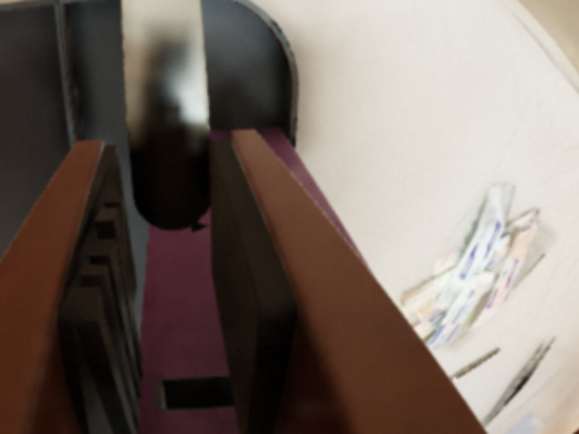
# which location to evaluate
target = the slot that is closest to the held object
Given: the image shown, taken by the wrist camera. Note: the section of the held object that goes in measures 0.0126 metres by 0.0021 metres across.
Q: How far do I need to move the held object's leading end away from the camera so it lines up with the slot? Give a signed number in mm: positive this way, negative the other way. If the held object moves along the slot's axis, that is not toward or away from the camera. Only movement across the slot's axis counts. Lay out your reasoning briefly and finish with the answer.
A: Leading end at (174, 228), slot at (212, 392)
Gap along the axis ≈ 24.7 mm
Pushed straight in, it lands at (182, 331)
Its miss has a component of 61.8 px away from the camera
Scale that way ≈ 4.11 px/mm
Offset = 61.8 / 4.11 = 15.0 mm
Answer: -15.0
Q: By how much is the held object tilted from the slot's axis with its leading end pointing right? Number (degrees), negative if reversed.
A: 0
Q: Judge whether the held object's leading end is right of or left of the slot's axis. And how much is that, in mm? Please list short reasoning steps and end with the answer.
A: Leading end at (174, 228), slot at (212, 392)
Gap along the axis ≈ 24.7 mm
Pushed straight in, it lands at (182, 331)
Its miss has a component of 26.6 px left
Scale that way ≈ 5.51 px/mm
Offset = 26.6 / 5.51 = 4.8 mm
Answer: left, 4.8 mm
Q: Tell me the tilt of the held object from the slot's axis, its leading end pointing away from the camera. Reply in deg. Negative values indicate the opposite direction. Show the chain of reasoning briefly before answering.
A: If it were straight, the held object would be seen about 57° from end-on
It's seen about 69° from end-on
Its rear end leans 69 - 57 = 12° away from the camera, so its leading end points toward the camera
Answer: -12
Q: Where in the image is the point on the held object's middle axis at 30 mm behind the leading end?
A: (163, 39)
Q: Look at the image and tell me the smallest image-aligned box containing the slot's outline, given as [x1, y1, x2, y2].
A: [161, 373, 264, 409]
